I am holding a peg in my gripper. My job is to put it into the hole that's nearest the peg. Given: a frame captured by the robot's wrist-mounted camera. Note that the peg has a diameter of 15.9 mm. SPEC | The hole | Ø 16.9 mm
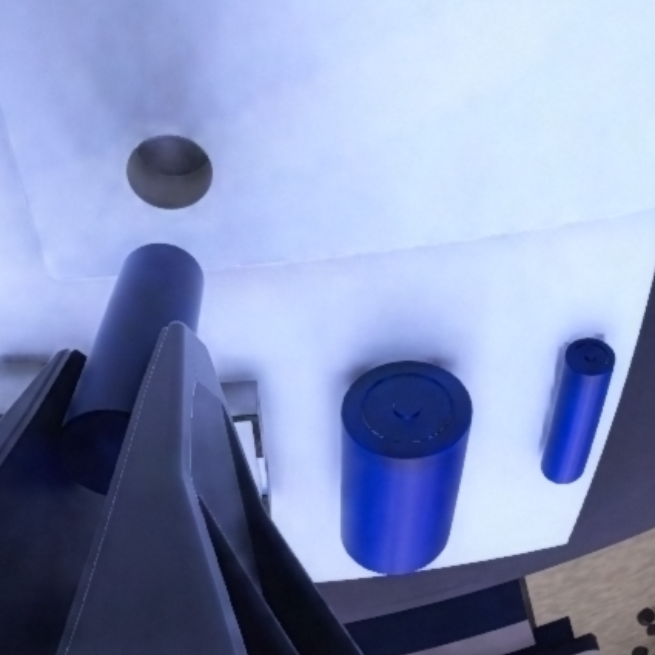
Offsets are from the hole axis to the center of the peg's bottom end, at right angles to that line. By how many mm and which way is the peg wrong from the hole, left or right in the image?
1.5 mm right
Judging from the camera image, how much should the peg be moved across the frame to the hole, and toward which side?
1.5 mm toward the left
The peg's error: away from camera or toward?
Away from the camera.
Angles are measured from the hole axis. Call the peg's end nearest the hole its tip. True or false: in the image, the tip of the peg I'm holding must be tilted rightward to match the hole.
False
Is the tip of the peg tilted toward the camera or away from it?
away
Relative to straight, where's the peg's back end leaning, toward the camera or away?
It's leaning toward the camera.
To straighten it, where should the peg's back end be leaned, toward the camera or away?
It should be leaned away from the camera.
